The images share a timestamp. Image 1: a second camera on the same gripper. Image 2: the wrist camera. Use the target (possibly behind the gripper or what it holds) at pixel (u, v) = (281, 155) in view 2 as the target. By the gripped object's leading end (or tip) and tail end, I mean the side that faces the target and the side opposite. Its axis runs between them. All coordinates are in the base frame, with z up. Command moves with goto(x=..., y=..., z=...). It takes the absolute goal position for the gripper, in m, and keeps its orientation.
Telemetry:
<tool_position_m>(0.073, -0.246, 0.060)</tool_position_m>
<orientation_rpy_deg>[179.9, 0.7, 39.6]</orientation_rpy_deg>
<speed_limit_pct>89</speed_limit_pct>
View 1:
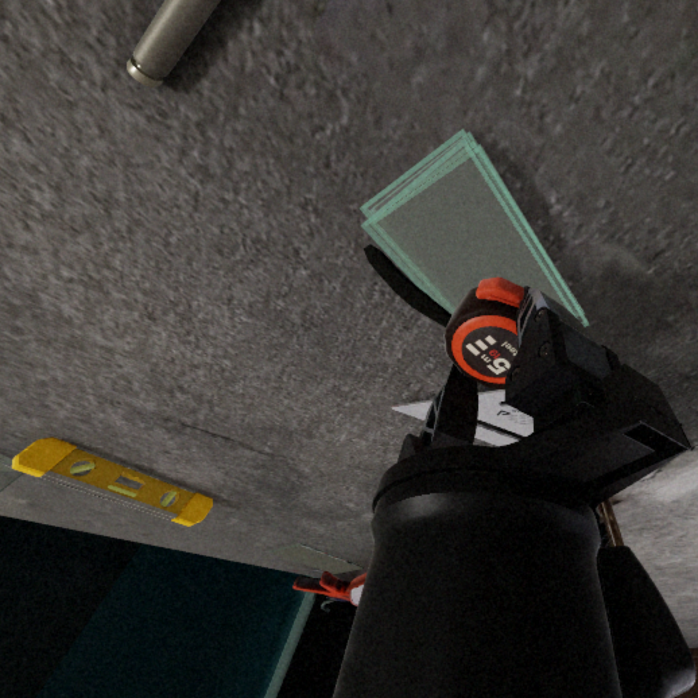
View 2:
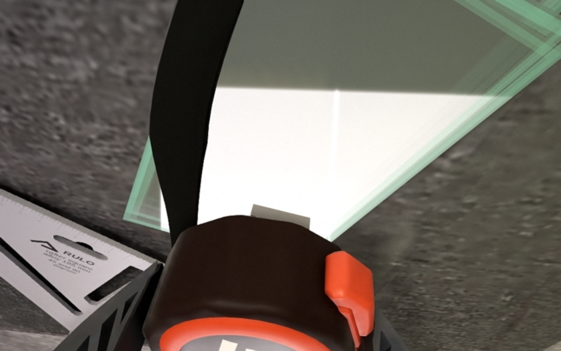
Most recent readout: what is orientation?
[179.9, 0.7, 39.6]
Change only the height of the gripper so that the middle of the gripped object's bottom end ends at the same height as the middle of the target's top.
goto(x=0.073, y=-0.246, z=0.037)
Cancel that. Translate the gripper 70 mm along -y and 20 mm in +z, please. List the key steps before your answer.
Now at (0.073, -0.246, 0.060)
Move by (0.000, -0.070, 0.020)
x: 0.073 + 0.000 = 0.073
y: -0.246 - 0.070 = -0.316
z: 0.060 + 0.020 = 0.080
Answer: goto(x=0.073, y=-0.316, z=0.080)
